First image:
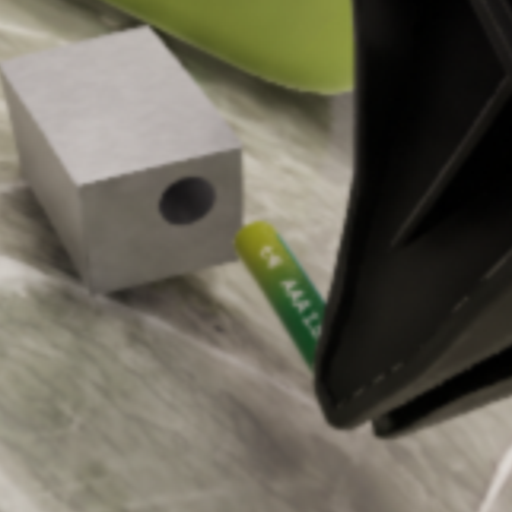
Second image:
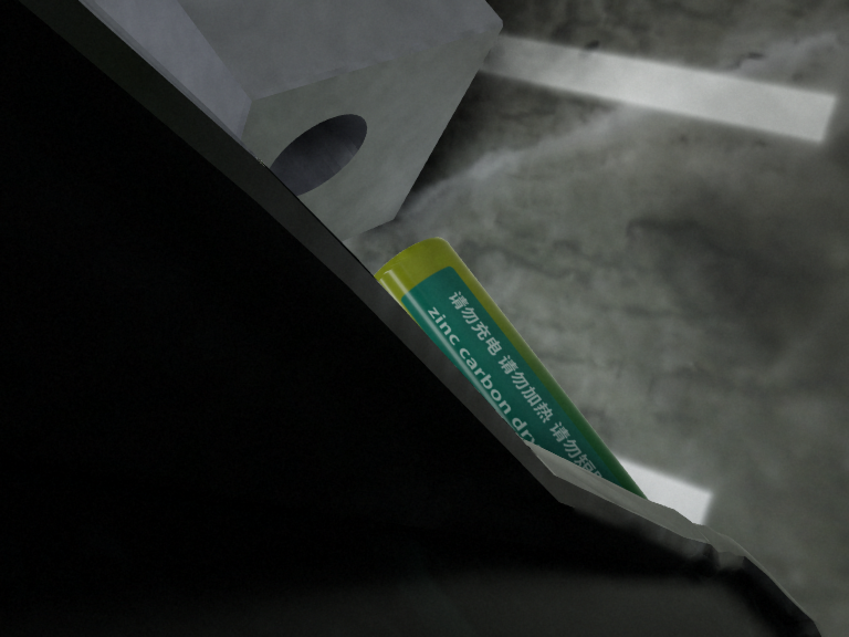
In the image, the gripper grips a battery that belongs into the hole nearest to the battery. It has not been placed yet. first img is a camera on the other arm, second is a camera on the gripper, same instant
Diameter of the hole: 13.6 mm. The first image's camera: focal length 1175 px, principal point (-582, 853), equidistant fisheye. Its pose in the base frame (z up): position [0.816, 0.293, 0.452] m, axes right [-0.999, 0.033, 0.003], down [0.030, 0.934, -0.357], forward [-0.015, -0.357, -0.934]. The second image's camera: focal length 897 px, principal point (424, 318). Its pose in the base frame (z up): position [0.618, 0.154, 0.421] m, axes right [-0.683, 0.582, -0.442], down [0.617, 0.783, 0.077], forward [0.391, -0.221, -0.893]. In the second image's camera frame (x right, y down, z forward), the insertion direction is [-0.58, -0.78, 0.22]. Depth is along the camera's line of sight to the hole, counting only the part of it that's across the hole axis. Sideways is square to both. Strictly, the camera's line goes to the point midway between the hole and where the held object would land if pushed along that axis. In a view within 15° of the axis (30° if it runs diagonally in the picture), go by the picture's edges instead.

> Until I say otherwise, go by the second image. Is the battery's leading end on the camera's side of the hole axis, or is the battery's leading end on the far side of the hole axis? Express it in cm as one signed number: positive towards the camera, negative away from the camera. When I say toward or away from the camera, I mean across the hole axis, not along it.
0.80
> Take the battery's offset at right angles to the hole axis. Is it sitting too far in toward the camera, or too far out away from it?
Too far in toward the camera
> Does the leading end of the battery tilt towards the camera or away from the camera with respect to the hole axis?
Away
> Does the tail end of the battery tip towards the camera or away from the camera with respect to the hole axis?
Towards
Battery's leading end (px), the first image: (253, 238)
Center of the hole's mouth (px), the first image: (187, 201)
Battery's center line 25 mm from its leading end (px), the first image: (312, 327)
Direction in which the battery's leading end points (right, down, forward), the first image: [-0.05, -0.92, 0.38]
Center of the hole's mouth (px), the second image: (316, 157)
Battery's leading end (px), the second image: (401, 268)
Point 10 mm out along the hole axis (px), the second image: (367, 225)
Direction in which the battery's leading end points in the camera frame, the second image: [-0.58, -0.77, 0.25]
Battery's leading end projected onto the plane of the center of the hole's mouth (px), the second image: (298, 129)
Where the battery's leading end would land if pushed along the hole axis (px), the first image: (214, 179)
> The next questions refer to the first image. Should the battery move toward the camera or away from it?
away
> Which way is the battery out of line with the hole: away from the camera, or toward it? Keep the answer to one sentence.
It is out of line toward the camera.
